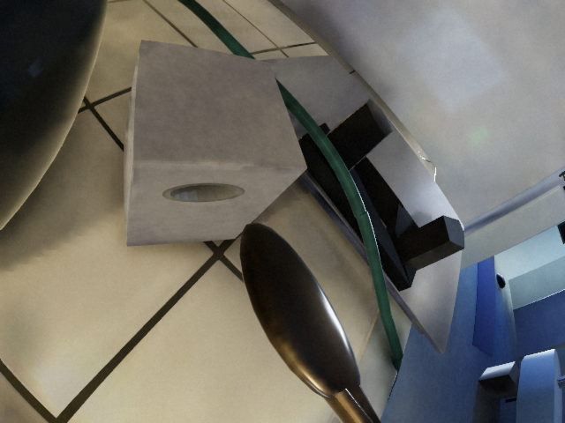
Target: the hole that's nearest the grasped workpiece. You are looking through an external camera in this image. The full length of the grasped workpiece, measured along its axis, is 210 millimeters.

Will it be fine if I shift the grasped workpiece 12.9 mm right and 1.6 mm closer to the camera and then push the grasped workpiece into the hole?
No. That move goes the wrong way. Swing the grasped workpiece's rear end 8.5 degrees left and 16.1 degrees farther from the camera, pivoting on its leading end. Shift the grasped workpiece 12.9 mm left and 1.6 mm closer to the camera. Then guide it straight in.

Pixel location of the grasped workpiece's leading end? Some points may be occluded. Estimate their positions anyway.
[252, 222]

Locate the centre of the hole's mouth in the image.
[205, 193]

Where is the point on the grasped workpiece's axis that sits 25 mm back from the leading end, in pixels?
[285, 291]

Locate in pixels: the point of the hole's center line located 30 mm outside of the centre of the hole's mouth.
[223, 284]

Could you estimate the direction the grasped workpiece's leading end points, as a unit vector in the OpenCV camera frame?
[-0.41, -0.73, 0.55]

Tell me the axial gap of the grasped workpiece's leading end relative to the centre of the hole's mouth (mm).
12.7

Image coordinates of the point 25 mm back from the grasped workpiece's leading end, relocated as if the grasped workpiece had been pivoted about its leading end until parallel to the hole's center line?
[272, 300]

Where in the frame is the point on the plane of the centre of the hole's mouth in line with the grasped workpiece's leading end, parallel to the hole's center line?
[244, 187]
